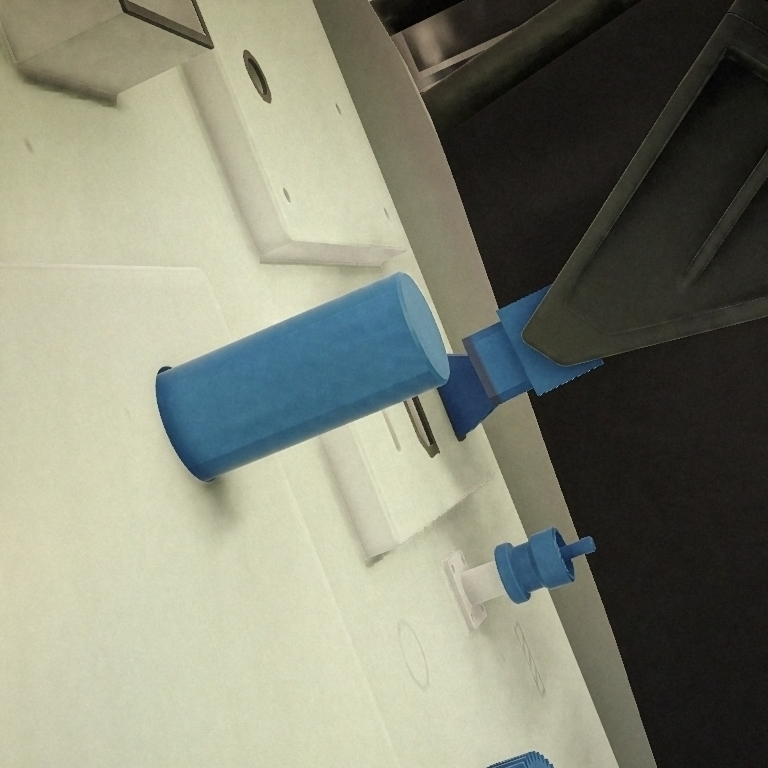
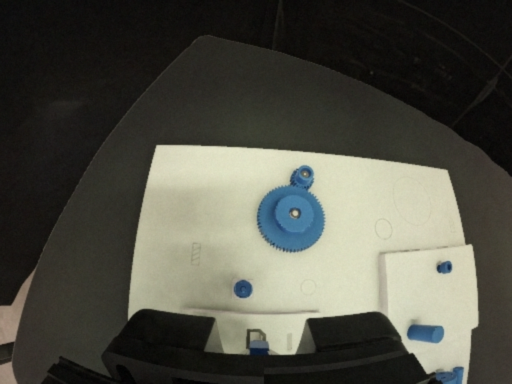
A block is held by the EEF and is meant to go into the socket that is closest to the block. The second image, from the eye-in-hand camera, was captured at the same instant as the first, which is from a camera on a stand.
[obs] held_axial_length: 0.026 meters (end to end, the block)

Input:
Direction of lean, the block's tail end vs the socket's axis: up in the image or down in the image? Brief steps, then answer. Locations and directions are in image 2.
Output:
Leading end at x=258, y=350
10 mm back along its center line: x=258, y=354
If it were straight, that would be at x=259, y=353
The difference has a component of 1.0 px down in the image
At about 1.3 px/mm, that's 1.0 / 1.3 = 0.8 mm
Its tail end leans asin(0.8 / 10) = 5° that way, so its leading end points up in the image
Answer: down
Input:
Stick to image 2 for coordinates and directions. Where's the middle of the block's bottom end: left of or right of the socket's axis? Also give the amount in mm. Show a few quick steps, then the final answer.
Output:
Leading end at x=258, y=350, socket at x=256, y=342
Gap along the axis ≈ 17.1 mm
Pushed straight in, it lands at x=256, y=345
Its miss has a component of 0.5 px right
Scale that way ≈ 1.26 px/mm
Offset = 0.5 / 1.26 = 0.4 mm
Answer: 0.4 mm right
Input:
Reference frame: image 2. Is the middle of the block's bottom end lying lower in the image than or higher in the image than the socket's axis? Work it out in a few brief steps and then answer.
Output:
Leading end at x=258, y=350, socket at x=256, y=342
Gap along the axis ≈ 17.1 mm
Pushed straight in, it lands at x=256, y=345
Its miss has a component of 2.5 px down in the image
Scale that way ≈ 1.15 px/mm
Offset = 2.5 / 1.15 = 2.2 mm
Answer: lower
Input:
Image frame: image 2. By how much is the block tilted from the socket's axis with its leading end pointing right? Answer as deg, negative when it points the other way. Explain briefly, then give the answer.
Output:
Leading end at x=258, y=350
10 mm back along its center line: x=258, y=354
If it were straight, that would be at x=259, y=353
The difference has a component of 1.2 px left
At about 1.46 px/mm, that's 1.2 / 1.46 = 0.8 mm
Its tail end leans asin(0.8 / 10) = 5° that way, so its leading end points right
Answer: +5
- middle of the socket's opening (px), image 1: x=414, y=408
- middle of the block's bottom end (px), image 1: x=478, y=373
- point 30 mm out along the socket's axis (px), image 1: x=534, y=360
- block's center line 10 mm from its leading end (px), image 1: x=517, y=353
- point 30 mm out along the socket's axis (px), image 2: x=259, y=351
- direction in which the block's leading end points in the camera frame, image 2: [0.01, 0.34, 0.94]
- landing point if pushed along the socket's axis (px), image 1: x=410, y=400
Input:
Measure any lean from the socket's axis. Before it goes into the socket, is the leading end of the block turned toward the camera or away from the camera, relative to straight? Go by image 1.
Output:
toward
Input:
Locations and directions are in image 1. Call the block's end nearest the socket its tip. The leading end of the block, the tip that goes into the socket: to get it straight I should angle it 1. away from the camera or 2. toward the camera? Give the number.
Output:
1
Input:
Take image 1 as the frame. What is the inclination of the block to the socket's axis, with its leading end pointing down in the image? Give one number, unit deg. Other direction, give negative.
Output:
+4
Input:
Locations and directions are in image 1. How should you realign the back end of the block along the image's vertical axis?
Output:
Tilt it down
